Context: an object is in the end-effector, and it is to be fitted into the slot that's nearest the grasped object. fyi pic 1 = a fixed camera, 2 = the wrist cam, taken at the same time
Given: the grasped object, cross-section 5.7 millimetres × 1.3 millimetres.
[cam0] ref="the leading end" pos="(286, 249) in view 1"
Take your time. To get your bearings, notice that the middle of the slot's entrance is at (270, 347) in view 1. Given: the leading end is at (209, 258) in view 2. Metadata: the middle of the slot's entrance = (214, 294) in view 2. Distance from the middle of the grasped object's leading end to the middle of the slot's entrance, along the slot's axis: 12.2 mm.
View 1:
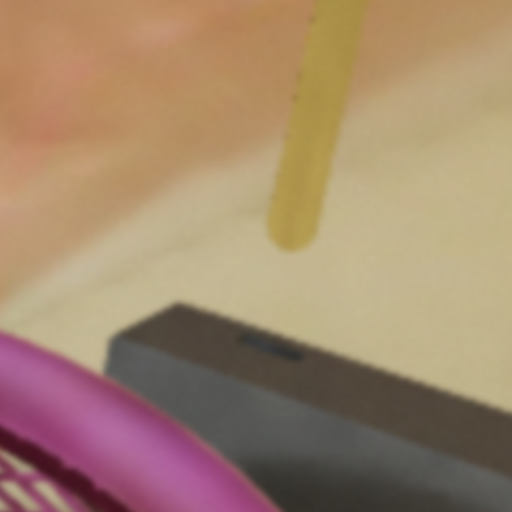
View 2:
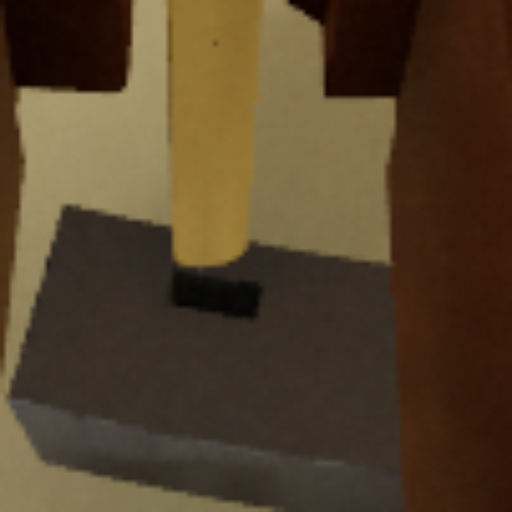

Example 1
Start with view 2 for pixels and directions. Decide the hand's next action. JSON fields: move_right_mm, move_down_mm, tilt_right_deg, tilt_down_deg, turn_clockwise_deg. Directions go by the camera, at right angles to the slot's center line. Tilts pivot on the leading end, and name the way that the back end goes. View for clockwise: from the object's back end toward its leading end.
{"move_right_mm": 0.6, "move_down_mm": 0.2, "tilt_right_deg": 0, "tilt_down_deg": 8, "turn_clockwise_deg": 21}
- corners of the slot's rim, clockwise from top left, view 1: (234, 340), (244, 333), (306, 354), (297, 362)
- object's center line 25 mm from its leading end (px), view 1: (332, 41)
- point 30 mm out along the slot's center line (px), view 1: (323, 103)
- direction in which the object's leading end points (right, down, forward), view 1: [-0.19, 0.98, 0.09]
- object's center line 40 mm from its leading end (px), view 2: (213, 21)
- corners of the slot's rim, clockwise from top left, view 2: (173, 267), (263, 284), (255, 320), (164, 303)
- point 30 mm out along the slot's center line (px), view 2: (219, 201)
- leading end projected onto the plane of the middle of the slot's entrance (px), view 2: (207, 292)
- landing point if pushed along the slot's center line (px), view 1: (266, 345)
